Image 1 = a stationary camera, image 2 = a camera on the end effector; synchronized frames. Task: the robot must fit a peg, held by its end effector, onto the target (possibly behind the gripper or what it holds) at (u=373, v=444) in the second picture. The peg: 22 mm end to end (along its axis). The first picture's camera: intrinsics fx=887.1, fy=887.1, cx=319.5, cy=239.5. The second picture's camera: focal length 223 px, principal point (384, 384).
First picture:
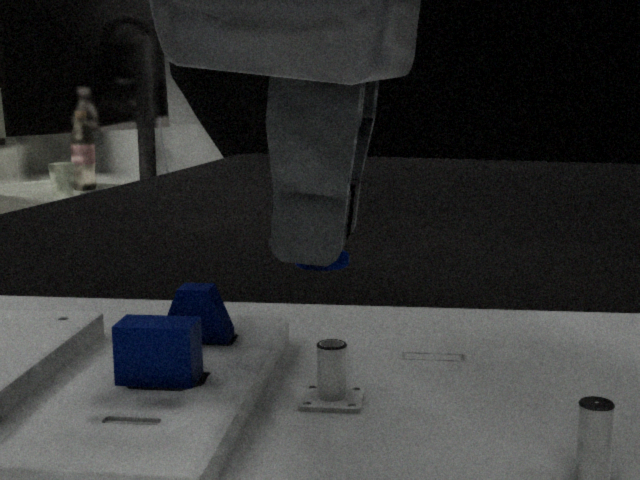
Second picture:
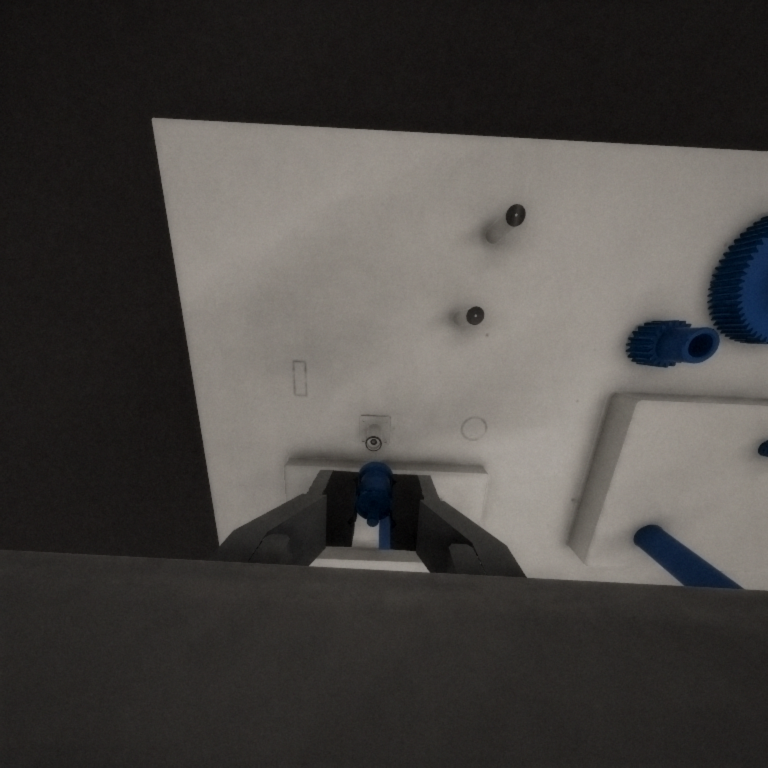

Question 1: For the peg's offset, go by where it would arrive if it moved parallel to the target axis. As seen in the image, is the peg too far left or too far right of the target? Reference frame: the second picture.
Too far right
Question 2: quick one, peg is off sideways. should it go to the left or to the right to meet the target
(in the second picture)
to the left
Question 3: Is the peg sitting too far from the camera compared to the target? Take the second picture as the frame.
Yes
